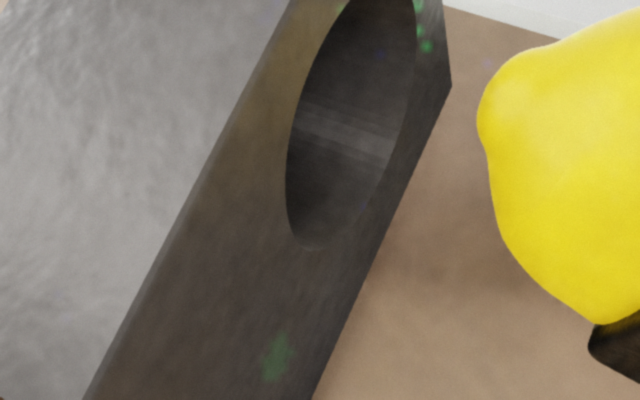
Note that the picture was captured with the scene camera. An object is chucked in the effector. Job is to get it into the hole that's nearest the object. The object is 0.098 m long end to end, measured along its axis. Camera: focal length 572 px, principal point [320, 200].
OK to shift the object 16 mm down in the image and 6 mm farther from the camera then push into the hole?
Not yet. Tilt the object's back end 11.3° up in the image and 7.7° closer to the camera, pivoting on its leading end. Then make that move, and slide it straight in.
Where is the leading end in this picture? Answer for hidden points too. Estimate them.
[486, 85]
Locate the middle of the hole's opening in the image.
[359, 124]
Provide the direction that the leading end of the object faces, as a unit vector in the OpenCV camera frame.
[-0.84, -0.51, 0.20]
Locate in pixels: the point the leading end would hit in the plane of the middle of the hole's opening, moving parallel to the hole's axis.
[371, 52]
